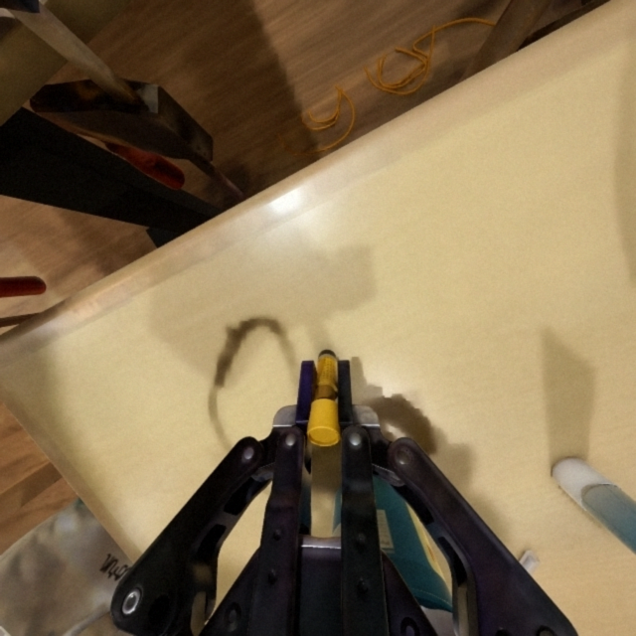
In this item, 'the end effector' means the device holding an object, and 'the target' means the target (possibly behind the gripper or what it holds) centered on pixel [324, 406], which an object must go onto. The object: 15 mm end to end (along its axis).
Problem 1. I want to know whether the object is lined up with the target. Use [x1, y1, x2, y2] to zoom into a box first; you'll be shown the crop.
[280, 360, 380, 460]
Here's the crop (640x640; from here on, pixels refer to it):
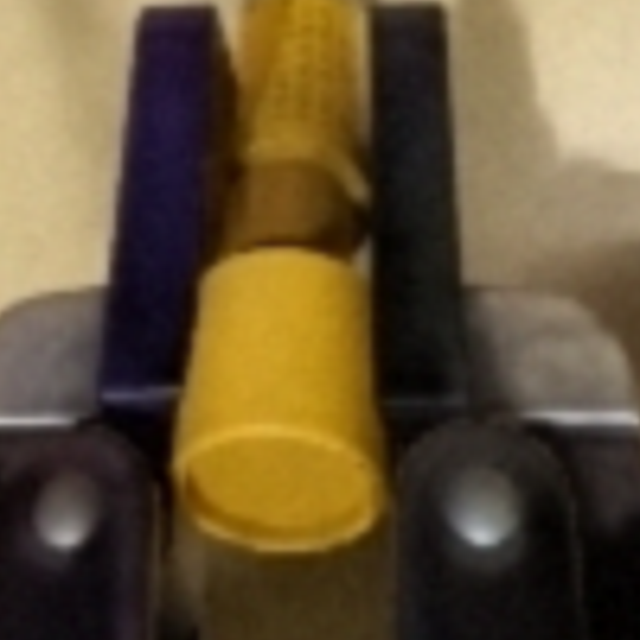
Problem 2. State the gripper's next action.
Tilt the object's tail end 18.2° closer to the camera, pivoting on its leading end. Shift the object 1.7 mm farther from the camera. Then slide it straight on.
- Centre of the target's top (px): [285, 299]
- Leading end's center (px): [287, 308]
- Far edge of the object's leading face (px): [284, 367]
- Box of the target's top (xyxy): [215, 237, 355, 360]
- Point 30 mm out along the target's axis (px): [269, 596]
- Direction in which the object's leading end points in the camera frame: [0.07, -0.52, 0.85]
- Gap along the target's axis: 3.5 mm
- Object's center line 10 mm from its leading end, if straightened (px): [283, 392]
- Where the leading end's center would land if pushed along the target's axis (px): [289, 282]
